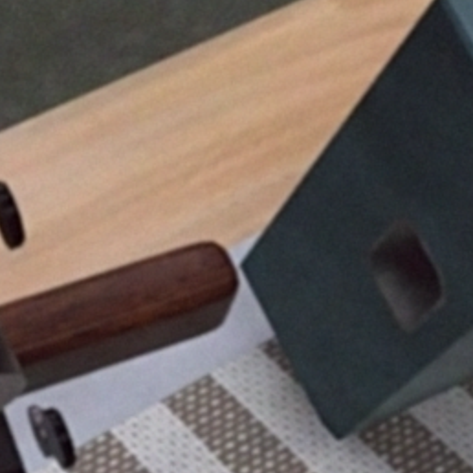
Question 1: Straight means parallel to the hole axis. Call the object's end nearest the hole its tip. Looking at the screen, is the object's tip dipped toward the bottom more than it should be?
Yes
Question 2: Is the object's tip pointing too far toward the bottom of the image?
Yes
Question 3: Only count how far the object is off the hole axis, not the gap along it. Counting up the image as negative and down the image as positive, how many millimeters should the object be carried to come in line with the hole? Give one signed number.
+9.6 mm
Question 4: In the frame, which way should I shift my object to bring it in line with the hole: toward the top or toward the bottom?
bottom
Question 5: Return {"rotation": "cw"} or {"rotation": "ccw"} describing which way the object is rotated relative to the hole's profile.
{"rotation": "ccw"}
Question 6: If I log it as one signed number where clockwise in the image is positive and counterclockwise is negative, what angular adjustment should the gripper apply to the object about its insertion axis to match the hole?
9°
